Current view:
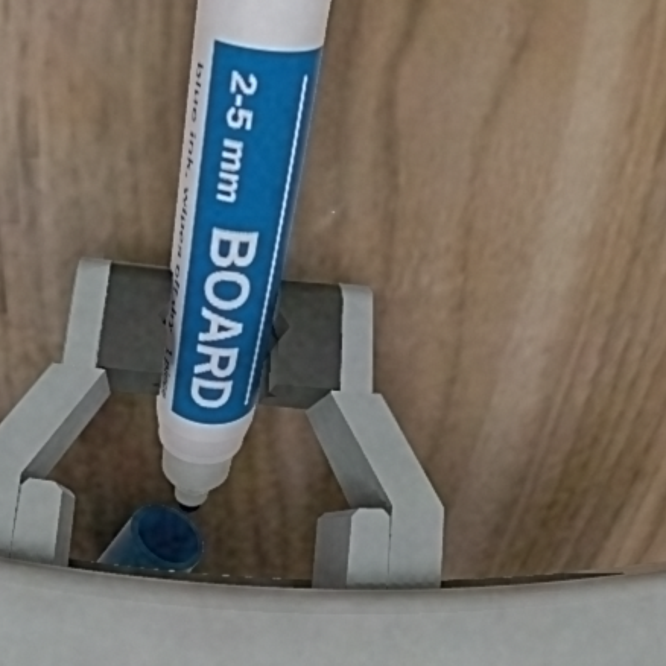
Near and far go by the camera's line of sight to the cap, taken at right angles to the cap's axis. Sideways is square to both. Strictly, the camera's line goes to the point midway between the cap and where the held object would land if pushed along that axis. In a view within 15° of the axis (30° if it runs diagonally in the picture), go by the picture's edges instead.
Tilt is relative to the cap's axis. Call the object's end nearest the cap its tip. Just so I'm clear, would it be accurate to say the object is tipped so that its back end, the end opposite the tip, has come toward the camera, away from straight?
Yes

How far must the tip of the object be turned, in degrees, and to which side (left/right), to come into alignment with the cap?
18 degrees, left

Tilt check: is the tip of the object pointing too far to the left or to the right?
right

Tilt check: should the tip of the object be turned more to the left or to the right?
left

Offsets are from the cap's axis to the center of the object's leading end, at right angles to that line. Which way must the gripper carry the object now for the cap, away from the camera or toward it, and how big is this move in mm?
Away from the camera, 1.9 mm.

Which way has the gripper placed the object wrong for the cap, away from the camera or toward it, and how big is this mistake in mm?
Toward the camera, 1.9 mm.
